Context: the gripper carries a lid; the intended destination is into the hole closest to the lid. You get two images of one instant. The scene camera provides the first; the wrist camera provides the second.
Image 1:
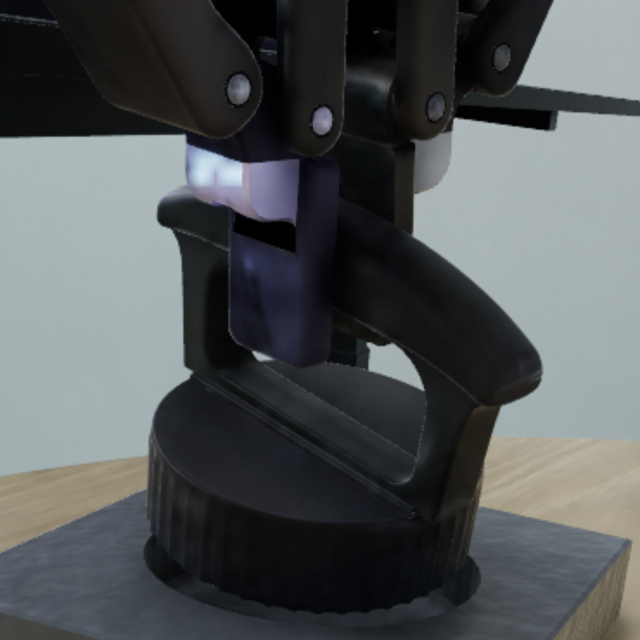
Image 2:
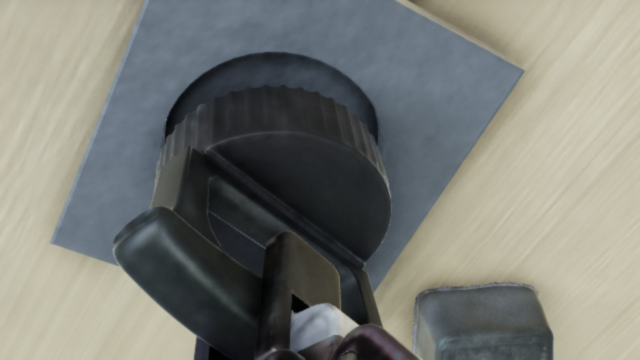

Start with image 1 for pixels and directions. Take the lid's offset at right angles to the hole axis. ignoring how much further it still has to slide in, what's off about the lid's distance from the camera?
it's too close
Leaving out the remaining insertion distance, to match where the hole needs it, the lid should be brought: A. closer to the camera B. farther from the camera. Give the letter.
B
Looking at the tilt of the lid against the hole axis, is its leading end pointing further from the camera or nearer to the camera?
further
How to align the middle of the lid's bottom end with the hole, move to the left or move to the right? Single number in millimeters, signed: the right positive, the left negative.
1.4
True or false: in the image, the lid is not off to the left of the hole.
False
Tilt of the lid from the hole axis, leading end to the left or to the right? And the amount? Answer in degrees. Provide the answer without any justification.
left, 2 degrees
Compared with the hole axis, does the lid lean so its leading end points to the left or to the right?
left
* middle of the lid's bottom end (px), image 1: (311, 520)
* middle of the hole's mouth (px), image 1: (315, 559)
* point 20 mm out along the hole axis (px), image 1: (321, 470)
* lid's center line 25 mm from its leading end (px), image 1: (322, 416)
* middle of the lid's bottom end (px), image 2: (270, 177)
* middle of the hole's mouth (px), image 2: (274, 161)
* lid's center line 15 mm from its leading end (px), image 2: (273, 211)
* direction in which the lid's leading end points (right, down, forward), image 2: [-0.10, -0.66, 0.74]
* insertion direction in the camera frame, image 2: [-0.09, -0.47, 0.88]
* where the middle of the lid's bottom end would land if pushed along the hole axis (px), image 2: (270, 164)
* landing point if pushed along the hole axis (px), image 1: (308, 560)
